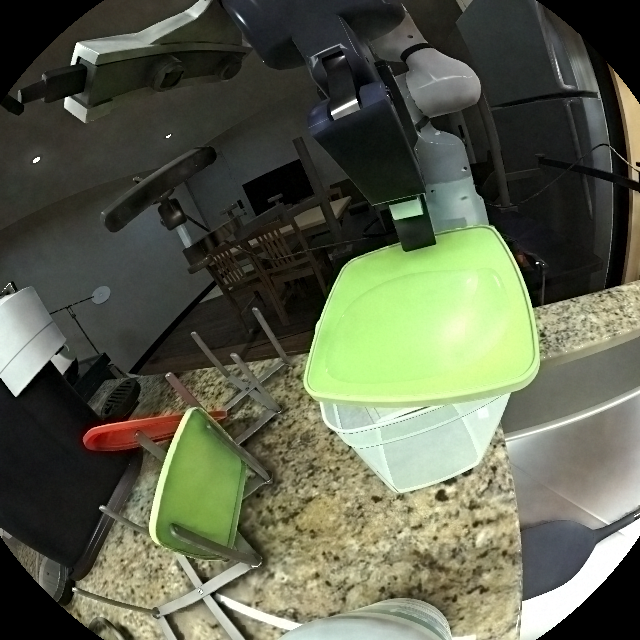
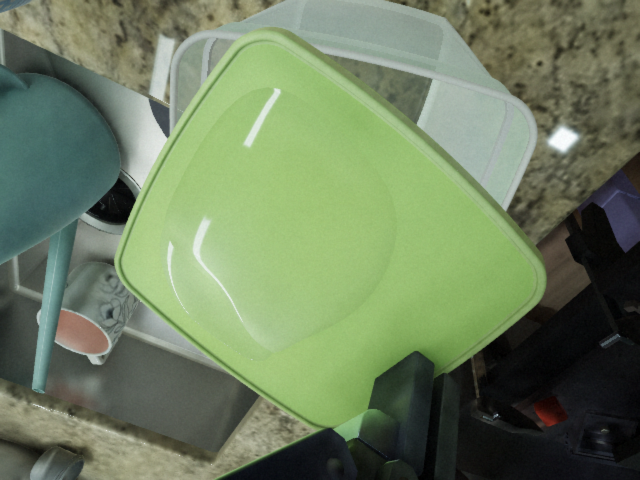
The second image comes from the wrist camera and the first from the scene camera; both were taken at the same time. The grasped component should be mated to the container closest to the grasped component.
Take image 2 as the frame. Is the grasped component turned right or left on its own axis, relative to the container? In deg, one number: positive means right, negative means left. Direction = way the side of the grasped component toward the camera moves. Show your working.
Across its leading end, its midline runs from (164, 154) to (433, 371)
Matched to the container, that would run from (149, 216) to (477, 324)
So it's rolled about 25° right
Final answer: 25

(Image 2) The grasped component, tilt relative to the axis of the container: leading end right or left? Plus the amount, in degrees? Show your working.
Leading end at (304, 267)
10 mm back along its center line: (295, 285)
If it were straight, that would be at (298, 290)
The difference has a component of 4.9 px left
At about 3.36 px/mm, that's 4.9 / 3.36 = 1.5 mm
Its back end leans asin(1.5 / 10) = 9° that way, so its leading end points right
Final answer: Right, 9°

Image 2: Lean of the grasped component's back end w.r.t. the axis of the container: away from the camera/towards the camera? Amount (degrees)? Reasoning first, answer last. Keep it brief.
If it were straight, the grasped component would be seen about 45° from end-on
It's seen about 36° from end-on
Its back end leans 45 - 36 = 9° towards the camera, so its leading end points away from the camera
Final answer: Towards, 9°

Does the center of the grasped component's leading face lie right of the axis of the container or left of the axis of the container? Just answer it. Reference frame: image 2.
Left

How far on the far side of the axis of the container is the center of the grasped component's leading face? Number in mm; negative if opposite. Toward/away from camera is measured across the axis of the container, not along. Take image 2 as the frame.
8.5

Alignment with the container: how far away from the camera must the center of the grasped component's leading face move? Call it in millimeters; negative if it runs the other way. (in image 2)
-8.5
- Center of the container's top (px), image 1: (405, 331)
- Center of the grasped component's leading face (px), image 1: (416, 305)
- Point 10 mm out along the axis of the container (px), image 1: (402, 317)
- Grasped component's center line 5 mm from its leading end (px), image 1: (413, 298)
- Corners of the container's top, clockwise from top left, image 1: (311, 316), (447, 267), (546, 355), (318, 445)
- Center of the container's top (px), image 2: (326, 219)
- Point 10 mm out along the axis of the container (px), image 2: (322, 238)
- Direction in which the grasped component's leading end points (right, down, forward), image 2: [0.26, -0.46, 0.85]
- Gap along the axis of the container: 16.0 mm
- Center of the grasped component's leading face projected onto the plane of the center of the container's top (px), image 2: (313, 235)
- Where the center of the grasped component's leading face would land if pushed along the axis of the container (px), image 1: (421, 329)

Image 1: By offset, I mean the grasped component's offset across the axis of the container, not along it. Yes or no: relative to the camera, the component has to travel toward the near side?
No

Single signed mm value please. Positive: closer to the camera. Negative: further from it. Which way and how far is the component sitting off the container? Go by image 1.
1.4
